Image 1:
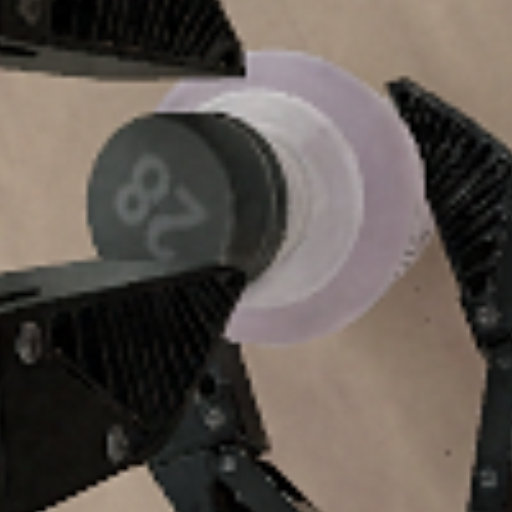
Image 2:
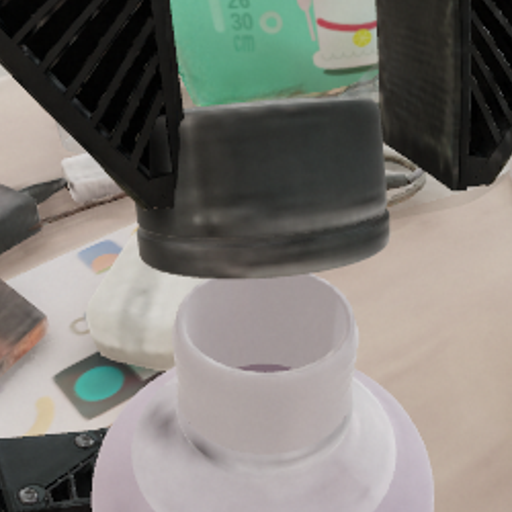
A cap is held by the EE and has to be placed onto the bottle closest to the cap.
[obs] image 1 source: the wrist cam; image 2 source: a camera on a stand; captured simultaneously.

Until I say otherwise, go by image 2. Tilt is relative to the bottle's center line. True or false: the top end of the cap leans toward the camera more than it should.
False
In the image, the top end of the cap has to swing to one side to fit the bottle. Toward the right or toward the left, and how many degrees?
Toward the right, 4°
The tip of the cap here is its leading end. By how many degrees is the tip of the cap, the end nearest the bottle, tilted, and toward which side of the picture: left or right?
4° to the right
